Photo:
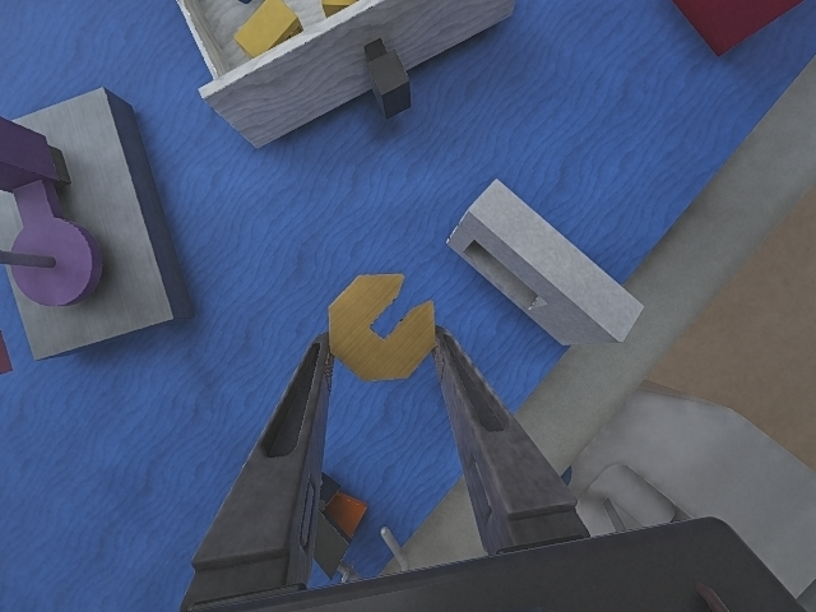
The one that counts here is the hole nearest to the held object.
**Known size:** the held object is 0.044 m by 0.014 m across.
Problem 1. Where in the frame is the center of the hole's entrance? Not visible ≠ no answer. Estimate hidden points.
[502, 276]
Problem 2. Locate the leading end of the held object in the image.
[415, 290]
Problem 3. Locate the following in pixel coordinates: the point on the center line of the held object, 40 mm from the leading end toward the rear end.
[354, 357]
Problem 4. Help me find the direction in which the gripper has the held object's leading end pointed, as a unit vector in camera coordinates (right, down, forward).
[0.66, -0.74, 0.14]
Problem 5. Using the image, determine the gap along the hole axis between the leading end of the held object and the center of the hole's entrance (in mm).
35.2 mm
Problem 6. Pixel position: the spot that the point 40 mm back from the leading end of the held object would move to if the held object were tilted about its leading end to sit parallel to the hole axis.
[354, 357]
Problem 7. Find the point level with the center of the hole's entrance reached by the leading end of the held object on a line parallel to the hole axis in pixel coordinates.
[462, 238]
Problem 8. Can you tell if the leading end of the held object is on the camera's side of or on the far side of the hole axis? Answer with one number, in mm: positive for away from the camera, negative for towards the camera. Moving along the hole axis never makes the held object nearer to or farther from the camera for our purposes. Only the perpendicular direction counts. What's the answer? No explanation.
-3.5
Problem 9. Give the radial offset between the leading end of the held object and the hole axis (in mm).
27.2 mm
